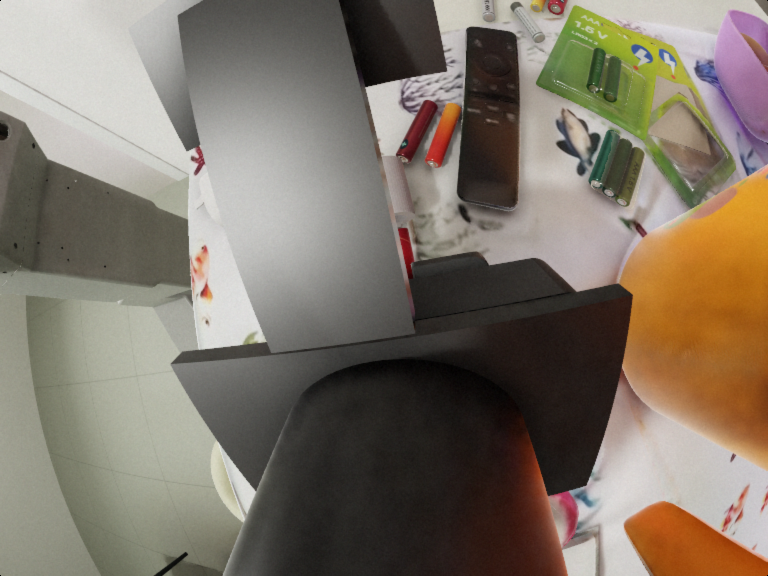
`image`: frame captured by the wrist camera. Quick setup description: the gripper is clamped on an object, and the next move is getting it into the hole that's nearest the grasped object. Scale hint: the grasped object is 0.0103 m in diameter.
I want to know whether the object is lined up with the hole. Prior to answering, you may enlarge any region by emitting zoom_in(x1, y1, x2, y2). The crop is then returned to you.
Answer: zoom_in(340, 200, 440, 300)
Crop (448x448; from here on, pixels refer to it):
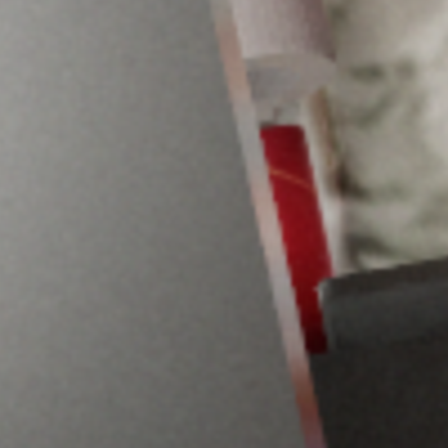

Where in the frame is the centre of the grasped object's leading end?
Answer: x=258, y=123

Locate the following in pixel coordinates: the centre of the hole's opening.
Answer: x=250, y=87

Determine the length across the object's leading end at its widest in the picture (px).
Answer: 87

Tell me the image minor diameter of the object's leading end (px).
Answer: 11

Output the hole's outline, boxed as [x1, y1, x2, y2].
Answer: [199, 67, 300, 105]

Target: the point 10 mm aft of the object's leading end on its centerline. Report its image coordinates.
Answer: x=276, y=210

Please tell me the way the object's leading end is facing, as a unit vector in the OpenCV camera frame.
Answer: [-0.20, -0.98, -0.05]

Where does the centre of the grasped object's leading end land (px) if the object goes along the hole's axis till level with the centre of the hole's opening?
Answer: x=249, y=86

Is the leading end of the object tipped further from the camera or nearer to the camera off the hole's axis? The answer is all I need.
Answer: Nearer

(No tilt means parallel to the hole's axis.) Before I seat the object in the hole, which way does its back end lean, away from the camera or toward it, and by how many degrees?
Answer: Away from the camera, by 9.4 degrees.
